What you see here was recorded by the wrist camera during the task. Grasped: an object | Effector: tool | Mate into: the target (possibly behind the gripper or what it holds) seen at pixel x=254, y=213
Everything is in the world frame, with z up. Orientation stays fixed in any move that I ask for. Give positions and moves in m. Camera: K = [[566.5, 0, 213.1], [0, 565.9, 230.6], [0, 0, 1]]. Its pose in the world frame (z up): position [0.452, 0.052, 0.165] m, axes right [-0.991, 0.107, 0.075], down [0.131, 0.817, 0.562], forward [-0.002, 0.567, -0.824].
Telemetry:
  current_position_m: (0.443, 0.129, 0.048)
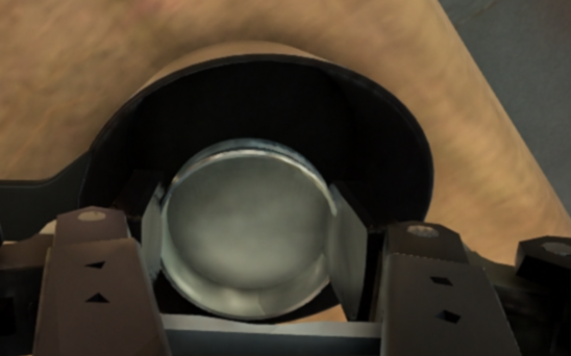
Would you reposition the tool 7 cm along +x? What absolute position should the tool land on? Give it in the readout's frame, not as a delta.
(0.513, 0.129, 0.048)

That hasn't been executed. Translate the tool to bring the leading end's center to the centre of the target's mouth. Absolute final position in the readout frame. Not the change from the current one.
(0.441, 0.131, 0.044)
